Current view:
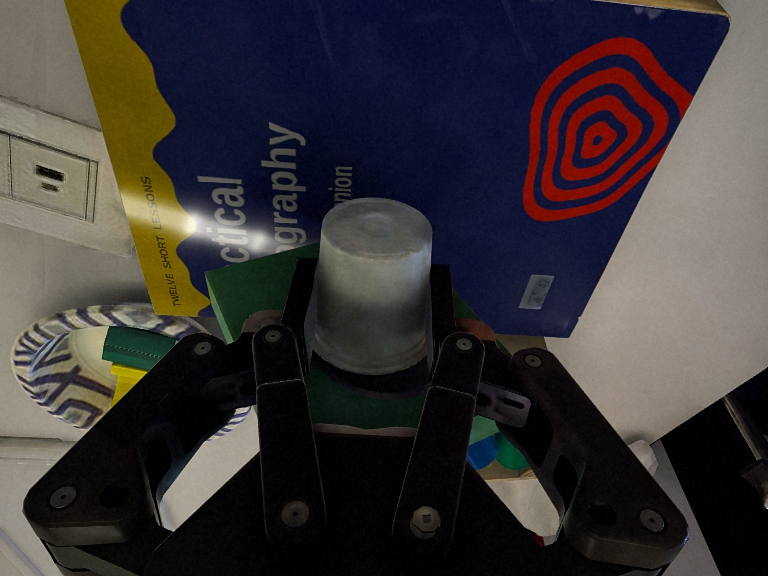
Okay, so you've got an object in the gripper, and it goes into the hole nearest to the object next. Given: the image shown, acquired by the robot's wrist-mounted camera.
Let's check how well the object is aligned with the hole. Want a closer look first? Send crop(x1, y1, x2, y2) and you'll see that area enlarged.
crop(200, 170, 490, 460)
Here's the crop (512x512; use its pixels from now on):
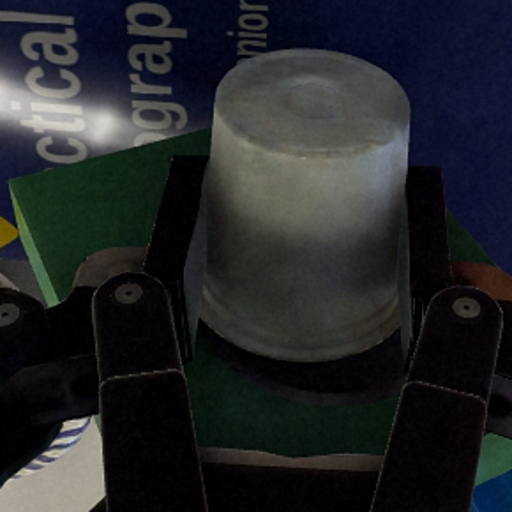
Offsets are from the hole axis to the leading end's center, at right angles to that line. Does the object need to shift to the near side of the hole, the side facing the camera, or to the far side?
near
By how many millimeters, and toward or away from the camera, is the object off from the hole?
4.0 mm away from the camera.
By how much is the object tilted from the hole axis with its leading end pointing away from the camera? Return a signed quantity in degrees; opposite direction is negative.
-3
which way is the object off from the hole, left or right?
left
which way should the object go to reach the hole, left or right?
right
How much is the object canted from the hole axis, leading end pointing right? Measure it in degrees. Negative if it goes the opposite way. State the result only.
0
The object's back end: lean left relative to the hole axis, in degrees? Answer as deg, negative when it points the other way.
0
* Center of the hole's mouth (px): (328, 294)
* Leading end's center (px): (300, 272)
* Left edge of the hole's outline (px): (209, 284)
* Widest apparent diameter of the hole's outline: 239 px
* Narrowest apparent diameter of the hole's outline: 179 px
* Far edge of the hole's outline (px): (334, 212)
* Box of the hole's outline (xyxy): [209, 212, 447, 393]
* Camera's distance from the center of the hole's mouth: 20.5 cm
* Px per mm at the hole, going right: 4.6
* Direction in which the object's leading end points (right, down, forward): [-0.07, 0.76, 0.64]
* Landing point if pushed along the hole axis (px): (300, 278)
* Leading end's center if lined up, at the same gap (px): (329, 288)
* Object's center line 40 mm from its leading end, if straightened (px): (310, 127)
